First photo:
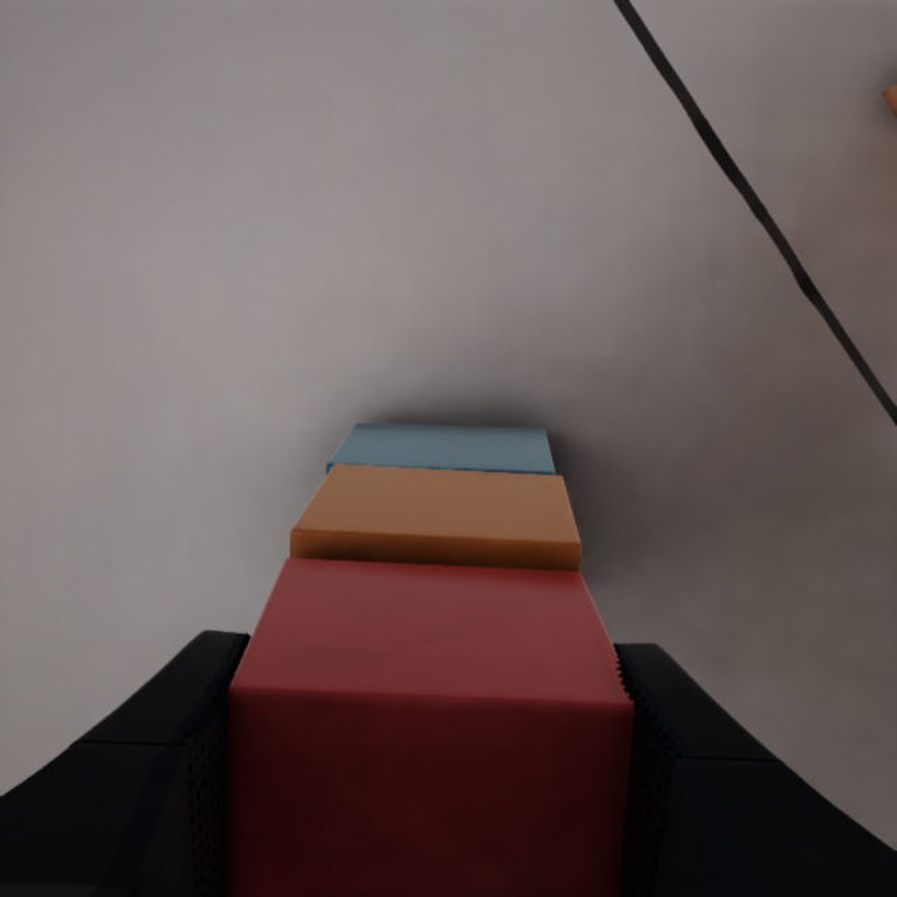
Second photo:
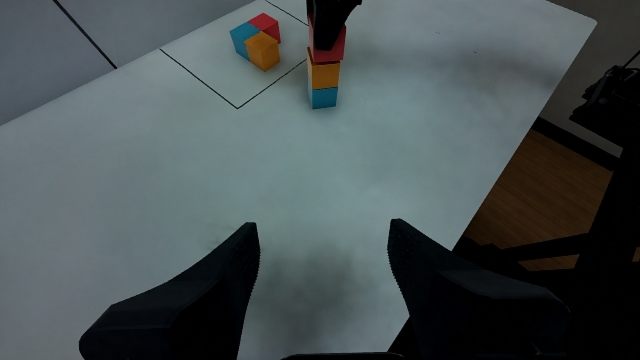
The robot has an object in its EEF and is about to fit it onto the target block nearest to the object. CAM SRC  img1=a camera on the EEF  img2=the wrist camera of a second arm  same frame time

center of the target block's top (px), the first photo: (428, 672)
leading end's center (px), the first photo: (426, 702)
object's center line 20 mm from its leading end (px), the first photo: (425, 778)
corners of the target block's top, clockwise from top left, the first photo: (286, 527), (583, 542), (564, 811), (284, 794)
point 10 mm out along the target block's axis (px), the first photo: (423, 705)
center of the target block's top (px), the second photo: (323, 54)
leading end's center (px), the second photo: (325, 52)
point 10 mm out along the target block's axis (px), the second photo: (323, 47)
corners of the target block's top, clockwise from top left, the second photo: (306, 46), (334, 44), (340, 63), (311, 66)
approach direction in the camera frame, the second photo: [-0.03, 0.43, 0.90]
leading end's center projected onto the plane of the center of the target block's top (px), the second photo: (325, 54)
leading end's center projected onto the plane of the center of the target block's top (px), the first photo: (427, 693)
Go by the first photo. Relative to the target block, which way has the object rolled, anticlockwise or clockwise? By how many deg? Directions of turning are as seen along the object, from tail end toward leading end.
1 degree clockwise
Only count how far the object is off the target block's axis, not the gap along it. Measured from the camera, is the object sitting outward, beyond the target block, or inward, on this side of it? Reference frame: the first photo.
Outward
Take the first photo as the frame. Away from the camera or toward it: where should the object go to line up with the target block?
Toward it
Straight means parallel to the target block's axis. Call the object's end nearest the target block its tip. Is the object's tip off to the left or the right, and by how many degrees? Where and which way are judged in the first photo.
The left, 4°
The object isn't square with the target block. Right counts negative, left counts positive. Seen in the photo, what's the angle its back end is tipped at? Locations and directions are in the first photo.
-4°
